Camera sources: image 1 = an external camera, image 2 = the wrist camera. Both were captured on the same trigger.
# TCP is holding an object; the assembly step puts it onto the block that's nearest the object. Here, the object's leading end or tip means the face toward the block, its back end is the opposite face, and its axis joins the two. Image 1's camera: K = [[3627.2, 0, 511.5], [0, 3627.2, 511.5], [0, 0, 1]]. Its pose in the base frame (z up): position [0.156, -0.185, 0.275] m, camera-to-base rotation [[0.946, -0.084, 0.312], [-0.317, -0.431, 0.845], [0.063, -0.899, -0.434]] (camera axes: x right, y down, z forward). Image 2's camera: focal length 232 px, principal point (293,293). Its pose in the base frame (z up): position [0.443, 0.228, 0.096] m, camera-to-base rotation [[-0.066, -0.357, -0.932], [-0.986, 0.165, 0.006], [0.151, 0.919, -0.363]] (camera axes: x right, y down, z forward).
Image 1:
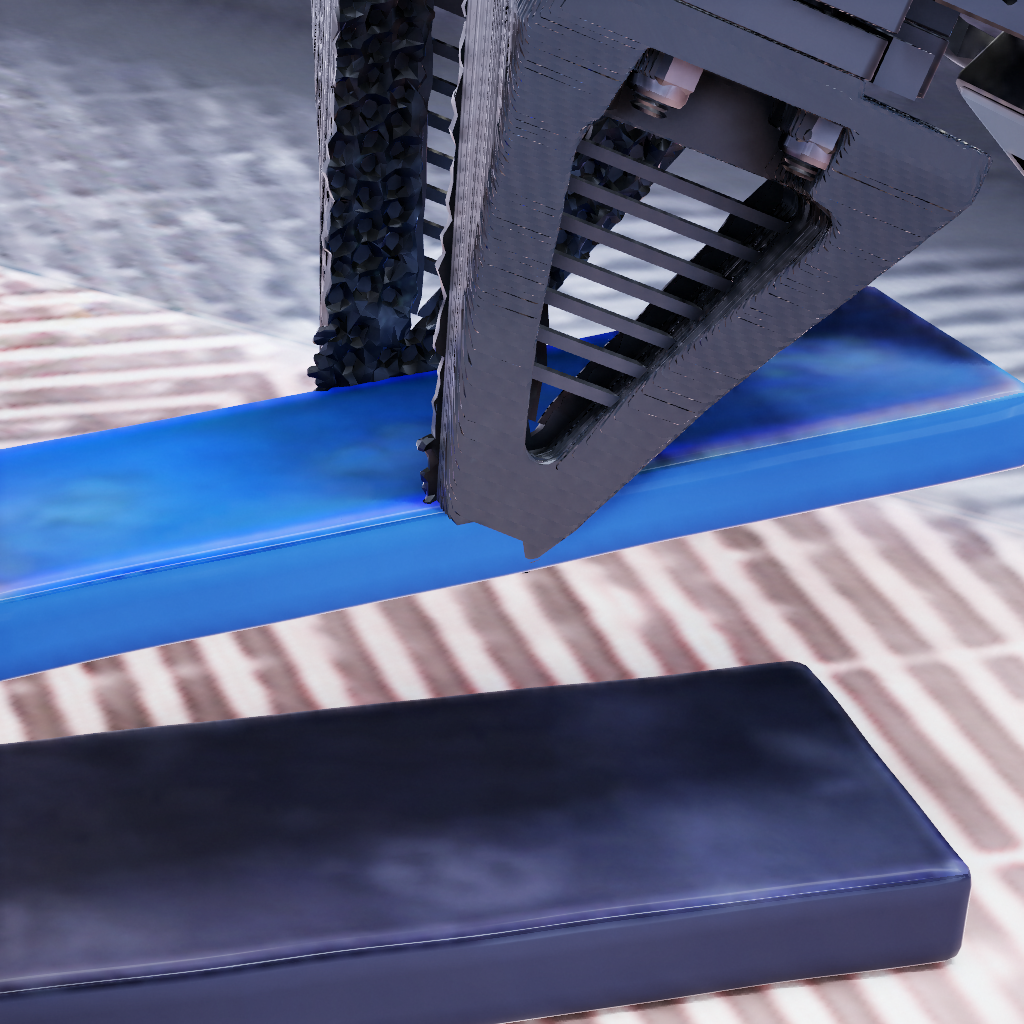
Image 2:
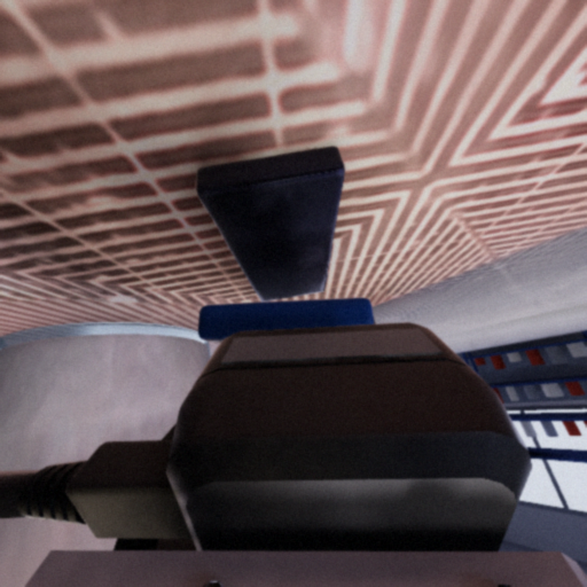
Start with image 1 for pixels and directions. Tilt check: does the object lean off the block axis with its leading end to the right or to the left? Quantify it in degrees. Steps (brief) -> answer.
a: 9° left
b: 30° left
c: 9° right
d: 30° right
Leading end at (467,508)
10 mm back along its center line: (460,439)
If it were straight, that would be at (471,441)
The difference has a component of 11.1 px to the left
At about 7.46 px/mm, that's 11.1 / 7.46 = 1.5 mm
Its back end leans asin(1.5 / 10) = 9° that way, so its leading end points to the right
Final answer: c

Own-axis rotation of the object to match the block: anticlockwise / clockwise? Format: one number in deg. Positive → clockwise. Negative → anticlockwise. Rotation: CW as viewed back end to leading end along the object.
+1

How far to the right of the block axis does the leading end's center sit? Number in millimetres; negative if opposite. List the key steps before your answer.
Leading end at (467,508), block at (419,809)
Gap along the axis ≈ 46.3 mm
Pushed straight on, it lands at (448,804)
Its miss has a component of 28.7 px to the right
Scale that way ≈ 7.12 px/mm
Offset = 28.7 / 7.12 = 4.0 mm
Final answer: +4.0

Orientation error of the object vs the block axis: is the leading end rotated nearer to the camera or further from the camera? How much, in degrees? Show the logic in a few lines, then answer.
If it were straight, the object would be seen about 64° from end-on
It's seen about 69° from end-on
Its back end leans 69 - 64 = 5° further from the camera, so its leading end points nearer to the camera
Final answer: 5° nearer

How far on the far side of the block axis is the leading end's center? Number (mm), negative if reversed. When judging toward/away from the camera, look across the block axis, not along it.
+1.9
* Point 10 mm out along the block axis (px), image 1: (423,747)
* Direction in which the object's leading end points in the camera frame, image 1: [0.09, 0.93, 0.36]
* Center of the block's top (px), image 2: (286,263)
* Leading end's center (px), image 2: (295,325)
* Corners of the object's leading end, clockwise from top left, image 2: (196,303), (372,294), (330,333), (270,335)
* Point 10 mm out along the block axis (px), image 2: (288,275)
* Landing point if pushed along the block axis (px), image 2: (285,260)

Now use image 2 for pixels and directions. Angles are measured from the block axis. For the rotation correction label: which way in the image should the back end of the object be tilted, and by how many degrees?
Right, 7°

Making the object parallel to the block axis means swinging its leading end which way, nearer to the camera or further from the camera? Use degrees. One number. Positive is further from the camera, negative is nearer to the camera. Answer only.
+7

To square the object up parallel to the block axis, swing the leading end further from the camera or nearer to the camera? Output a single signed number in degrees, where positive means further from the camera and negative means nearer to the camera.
+7

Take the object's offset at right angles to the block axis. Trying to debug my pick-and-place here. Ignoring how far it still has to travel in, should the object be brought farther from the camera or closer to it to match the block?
Farther

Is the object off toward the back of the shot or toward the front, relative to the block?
Toward the front
